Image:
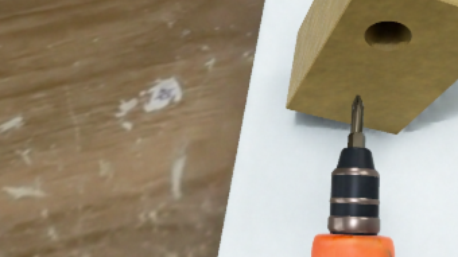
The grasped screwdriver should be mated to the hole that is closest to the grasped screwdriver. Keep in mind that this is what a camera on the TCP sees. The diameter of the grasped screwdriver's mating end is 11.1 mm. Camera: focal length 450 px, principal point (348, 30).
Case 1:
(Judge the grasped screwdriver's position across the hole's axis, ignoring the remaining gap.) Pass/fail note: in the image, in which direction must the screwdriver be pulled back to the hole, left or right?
Right

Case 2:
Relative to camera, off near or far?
Far

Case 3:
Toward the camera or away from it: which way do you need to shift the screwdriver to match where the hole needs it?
Toward

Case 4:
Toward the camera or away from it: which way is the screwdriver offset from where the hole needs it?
Away

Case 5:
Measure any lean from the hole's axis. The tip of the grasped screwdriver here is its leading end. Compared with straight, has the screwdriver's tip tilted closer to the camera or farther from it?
Closer to the camera.

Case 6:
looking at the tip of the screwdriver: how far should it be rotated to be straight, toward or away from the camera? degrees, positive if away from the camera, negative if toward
+17°

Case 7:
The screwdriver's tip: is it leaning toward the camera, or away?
toward
